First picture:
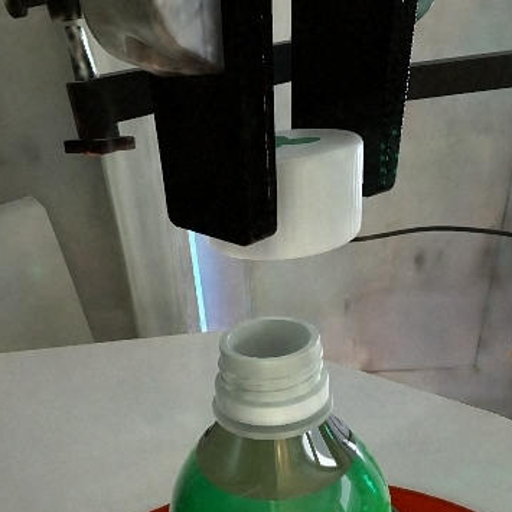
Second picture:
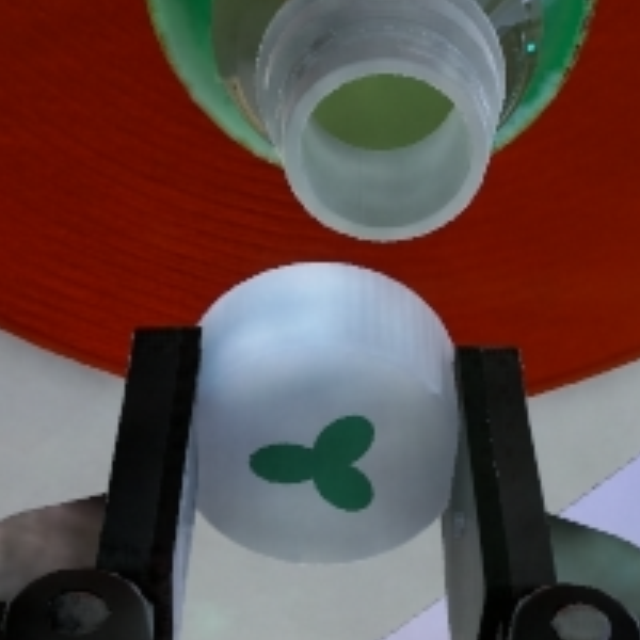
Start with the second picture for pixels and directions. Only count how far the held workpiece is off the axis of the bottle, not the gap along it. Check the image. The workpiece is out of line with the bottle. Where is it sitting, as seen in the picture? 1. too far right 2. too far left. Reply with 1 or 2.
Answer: 2
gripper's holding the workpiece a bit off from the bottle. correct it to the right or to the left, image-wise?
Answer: to the right
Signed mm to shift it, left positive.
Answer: -8.4 mm
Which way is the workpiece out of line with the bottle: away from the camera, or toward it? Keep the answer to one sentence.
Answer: It is out of line away from the camera.
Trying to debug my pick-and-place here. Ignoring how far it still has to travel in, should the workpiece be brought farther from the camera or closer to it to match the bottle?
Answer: Closer
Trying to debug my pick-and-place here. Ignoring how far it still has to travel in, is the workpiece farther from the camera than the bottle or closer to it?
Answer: Farther
